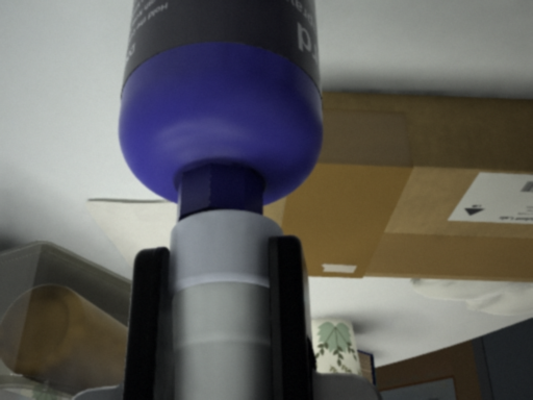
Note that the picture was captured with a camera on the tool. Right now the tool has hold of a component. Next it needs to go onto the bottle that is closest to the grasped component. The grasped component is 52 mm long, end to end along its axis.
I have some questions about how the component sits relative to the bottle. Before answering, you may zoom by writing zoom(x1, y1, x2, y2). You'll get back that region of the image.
zoom(0, 90, 310, 400)
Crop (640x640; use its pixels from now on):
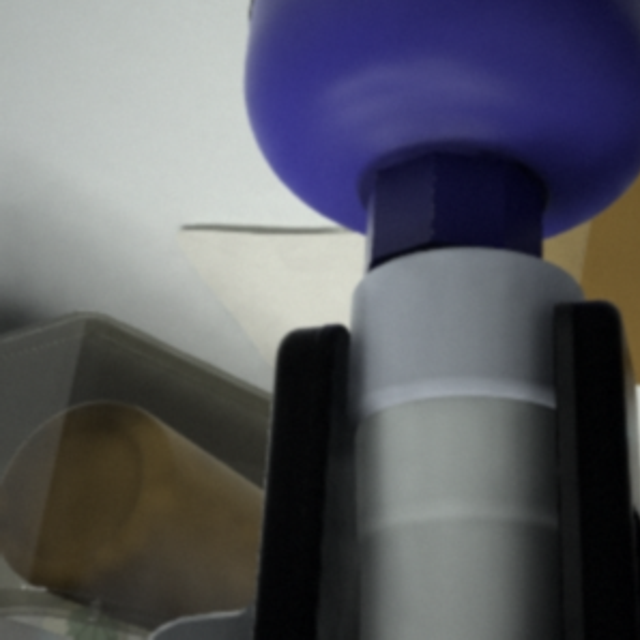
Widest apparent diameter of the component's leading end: 234 px
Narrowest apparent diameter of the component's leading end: 99 px
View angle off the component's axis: 65°
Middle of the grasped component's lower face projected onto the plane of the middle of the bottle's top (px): (469, 283)
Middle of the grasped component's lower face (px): (469, 299)
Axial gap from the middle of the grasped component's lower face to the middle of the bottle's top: 1.9 mm
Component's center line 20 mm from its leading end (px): (468, 481)
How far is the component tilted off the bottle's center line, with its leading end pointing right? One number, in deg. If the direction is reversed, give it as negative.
-1
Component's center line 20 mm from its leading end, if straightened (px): (465, 480)
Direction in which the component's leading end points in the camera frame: [-0.02, -0.88, 0.47]
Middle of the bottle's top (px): (452, 285)
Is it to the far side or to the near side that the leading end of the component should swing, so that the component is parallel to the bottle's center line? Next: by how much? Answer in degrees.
Far side, 1°
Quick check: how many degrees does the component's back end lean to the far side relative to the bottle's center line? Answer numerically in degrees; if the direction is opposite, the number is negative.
1
